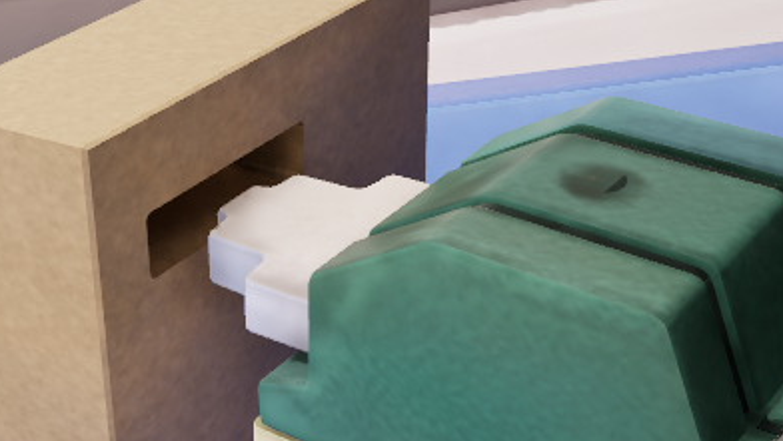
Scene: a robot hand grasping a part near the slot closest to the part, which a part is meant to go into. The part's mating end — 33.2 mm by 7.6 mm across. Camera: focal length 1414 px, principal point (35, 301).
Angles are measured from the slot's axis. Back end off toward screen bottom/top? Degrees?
Toward screen bottom, 2°
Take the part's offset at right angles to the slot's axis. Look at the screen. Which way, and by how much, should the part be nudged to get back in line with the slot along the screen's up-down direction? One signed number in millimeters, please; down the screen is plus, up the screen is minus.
-2.9 mm
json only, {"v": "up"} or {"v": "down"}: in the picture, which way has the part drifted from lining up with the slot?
{"v": "down"}
